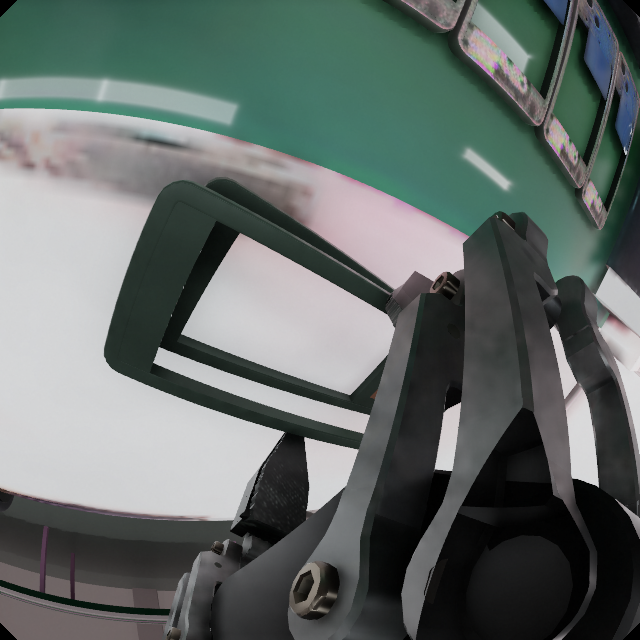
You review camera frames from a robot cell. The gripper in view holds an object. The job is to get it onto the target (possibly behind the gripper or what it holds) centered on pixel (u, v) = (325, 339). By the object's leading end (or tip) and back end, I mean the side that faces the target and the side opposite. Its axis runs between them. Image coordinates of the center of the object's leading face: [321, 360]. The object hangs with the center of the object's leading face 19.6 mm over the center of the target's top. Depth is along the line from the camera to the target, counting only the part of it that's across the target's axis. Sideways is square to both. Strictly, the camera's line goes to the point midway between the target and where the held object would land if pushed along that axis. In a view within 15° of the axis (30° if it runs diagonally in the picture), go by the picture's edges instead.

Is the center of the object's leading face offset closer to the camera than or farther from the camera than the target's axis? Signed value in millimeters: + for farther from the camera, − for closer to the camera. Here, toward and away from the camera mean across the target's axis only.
-8.5
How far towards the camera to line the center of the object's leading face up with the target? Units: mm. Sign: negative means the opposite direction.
-8.5
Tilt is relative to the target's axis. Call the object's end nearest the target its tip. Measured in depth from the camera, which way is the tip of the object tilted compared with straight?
Away from the camera
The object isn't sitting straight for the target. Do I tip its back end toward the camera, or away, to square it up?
Away
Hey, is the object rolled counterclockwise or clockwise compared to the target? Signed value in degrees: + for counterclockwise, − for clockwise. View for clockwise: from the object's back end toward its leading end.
3
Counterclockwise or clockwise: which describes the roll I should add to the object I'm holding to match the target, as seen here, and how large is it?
Clockwise, 3°.
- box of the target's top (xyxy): [128, 168, 456, 418]
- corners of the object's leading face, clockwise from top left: [174, 170], [480, 354], [396, 450], [105, 355]
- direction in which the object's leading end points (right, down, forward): [-0.23, -0.45, 0.86]
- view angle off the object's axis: 37°
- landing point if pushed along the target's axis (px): [308, 333]
